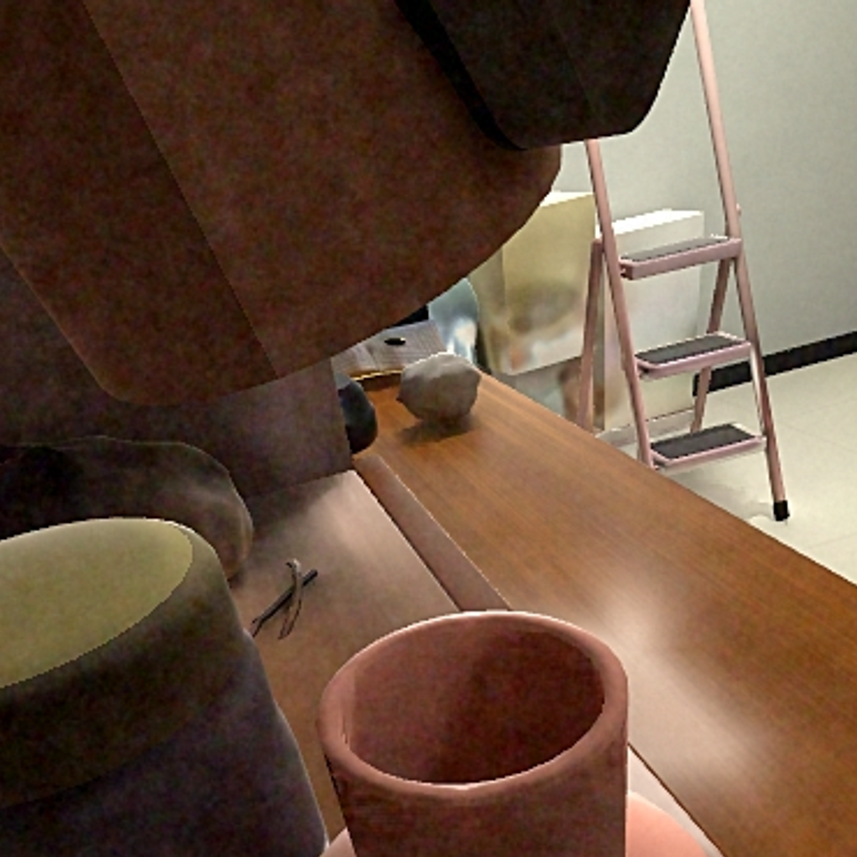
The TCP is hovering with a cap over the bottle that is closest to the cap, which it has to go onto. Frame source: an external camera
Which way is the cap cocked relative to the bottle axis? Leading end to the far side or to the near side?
far side
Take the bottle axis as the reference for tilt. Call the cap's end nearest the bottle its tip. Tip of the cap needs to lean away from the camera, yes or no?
No
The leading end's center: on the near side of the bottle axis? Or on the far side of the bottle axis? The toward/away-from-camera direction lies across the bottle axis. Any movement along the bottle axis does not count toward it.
far side
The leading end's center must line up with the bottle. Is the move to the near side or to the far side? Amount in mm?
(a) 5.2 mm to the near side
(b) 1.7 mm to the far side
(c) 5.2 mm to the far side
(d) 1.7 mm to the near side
d
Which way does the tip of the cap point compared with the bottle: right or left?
Right
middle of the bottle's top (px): (468, 692)
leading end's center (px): (311, 248)
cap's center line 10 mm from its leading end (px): (233, 64)
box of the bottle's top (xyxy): [315, 610, 629, 802]
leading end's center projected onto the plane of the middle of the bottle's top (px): (405, 693)
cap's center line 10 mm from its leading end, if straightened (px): (269, 49)
